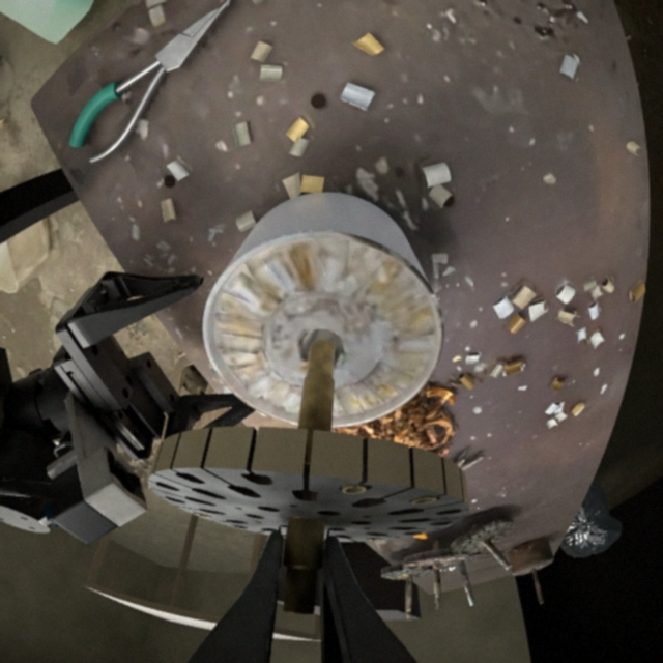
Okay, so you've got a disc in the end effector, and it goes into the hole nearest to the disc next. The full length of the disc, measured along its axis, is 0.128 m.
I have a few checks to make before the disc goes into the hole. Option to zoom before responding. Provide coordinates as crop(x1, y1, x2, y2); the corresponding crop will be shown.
crop(260, 280, 410, 430)
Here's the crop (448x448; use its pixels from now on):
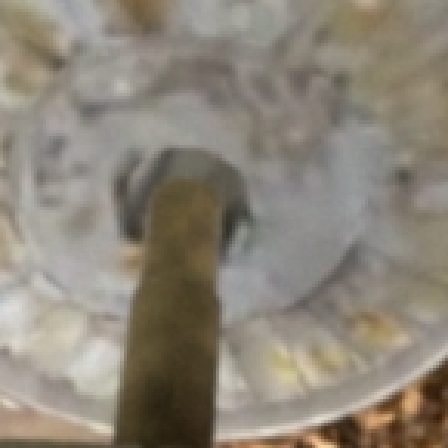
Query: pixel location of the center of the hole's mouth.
x=186, y=206
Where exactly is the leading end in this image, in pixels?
x=186, y=201
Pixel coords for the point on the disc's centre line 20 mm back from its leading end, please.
x=177, y=294
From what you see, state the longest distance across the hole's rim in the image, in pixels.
139
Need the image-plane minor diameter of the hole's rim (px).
109
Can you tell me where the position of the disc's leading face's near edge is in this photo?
x=187, y=177
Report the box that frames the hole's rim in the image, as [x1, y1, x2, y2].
[117, 149, 255, 258]
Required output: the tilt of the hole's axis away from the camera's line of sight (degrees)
38
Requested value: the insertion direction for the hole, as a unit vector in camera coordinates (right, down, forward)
[0.02, -0.58, 0.82]
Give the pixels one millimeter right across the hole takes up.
5.5
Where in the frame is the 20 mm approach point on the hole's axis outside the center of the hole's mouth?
x=181, y=280
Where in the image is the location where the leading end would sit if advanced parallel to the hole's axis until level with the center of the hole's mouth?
x=186, y=194
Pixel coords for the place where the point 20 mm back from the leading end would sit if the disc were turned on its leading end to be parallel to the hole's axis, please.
x=181, y=277
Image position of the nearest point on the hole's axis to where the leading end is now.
x=185, y=213
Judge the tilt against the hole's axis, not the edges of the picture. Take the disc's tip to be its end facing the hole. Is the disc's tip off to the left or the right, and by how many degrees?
The right, 2°
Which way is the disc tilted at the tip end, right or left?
Right
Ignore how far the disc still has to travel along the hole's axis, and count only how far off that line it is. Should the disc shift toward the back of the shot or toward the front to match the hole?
Toward the back
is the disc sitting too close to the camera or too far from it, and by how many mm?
too close to the camera, 3 mm
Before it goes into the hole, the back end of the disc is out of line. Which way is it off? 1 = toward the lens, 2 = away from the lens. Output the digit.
2
